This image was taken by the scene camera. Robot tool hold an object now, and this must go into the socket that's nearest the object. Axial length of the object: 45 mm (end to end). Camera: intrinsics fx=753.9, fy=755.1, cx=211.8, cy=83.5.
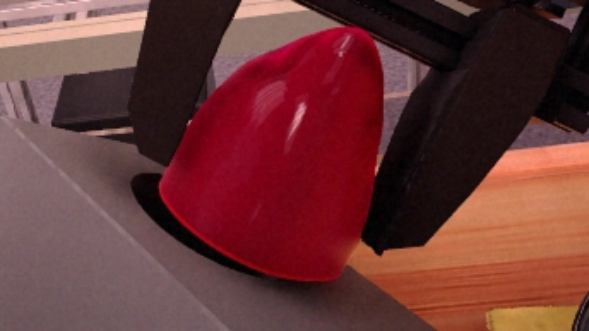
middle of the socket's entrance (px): [224, 226]
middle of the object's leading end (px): [247, 227]
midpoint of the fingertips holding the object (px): [266, 192]
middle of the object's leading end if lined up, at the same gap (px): [229, 216]
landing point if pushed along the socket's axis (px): [242, 237]
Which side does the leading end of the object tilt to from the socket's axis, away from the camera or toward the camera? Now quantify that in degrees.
away, 1°
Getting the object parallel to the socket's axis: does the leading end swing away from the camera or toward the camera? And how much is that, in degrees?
toward, 1°
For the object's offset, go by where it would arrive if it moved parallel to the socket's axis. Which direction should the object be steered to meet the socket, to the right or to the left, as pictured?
It should be steered to the left.
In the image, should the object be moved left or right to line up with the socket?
Left
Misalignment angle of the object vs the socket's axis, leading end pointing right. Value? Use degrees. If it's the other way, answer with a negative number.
0
